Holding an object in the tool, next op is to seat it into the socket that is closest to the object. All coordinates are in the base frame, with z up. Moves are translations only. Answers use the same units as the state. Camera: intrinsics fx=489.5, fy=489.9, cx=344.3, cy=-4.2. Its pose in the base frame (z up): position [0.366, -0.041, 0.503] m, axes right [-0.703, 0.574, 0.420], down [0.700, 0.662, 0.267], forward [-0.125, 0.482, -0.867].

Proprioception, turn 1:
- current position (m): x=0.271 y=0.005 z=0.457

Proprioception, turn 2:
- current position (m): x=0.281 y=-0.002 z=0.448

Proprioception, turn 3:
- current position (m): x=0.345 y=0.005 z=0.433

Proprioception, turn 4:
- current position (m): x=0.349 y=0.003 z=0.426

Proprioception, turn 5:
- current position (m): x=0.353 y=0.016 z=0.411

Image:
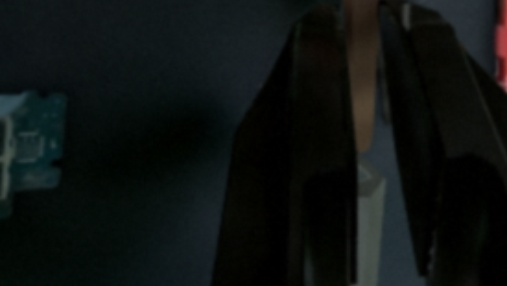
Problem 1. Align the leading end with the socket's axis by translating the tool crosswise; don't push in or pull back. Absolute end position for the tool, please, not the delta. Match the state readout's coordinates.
x=0.354 y=0.015 z=0.407

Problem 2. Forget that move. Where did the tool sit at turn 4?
x=0.349 y=0.003 z=0.426
